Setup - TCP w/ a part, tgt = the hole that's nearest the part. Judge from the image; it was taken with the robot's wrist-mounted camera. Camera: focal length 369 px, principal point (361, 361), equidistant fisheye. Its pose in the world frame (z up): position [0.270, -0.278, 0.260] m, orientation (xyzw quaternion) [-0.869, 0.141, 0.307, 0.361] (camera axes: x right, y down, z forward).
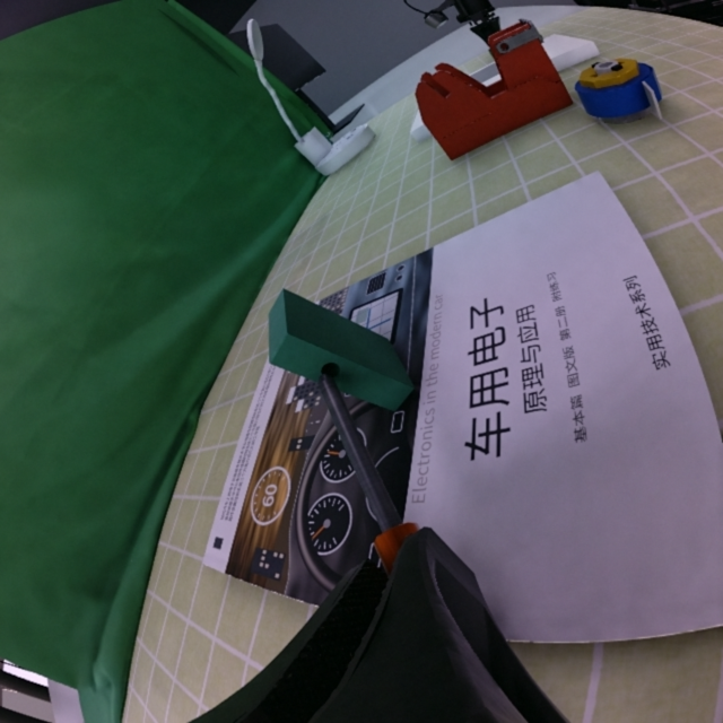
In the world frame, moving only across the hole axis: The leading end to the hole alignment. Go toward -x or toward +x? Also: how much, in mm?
+x, 2.7 mm
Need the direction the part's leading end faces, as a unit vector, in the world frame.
[-0.25, 0.94, 0.24]
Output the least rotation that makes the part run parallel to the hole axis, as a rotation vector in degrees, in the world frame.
[-13, -4, 0]
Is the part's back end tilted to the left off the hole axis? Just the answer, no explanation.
no
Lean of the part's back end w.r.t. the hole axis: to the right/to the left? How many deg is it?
right, 8°
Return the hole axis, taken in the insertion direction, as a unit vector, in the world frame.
[-0.26, 0.97, 0.00]
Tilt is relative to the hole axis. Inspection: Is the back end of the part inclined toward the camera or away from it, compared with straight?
The back end is inclined 12° away from the camera.
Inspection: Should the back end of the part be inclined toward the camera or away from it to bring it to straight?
The back end should be inclined 12° toward the camera.
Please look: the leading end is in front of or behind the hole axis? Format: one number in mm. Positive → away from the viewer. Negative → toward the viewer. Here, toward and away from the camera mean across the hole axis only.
0.8
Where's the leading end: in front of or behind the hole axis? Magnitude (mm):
behind, 0.8 mm
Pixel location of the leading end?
(324, 377)
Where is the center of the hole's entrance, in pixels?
(330, 370)
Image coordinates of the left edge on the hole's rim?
(321, 372)
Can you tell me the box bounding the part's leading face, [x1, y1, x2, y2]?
[317, 372, 330, 382]
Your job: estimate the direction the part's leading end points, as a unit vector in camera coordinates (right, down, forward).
[-0.37, -0.67, 0.65]
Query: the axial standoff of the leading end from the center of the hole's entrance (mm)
2.1 mm
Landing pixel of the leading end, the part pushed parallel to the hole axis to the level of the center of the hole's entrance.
(323, 374)
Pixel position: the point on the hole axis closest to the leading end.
(331, 373)
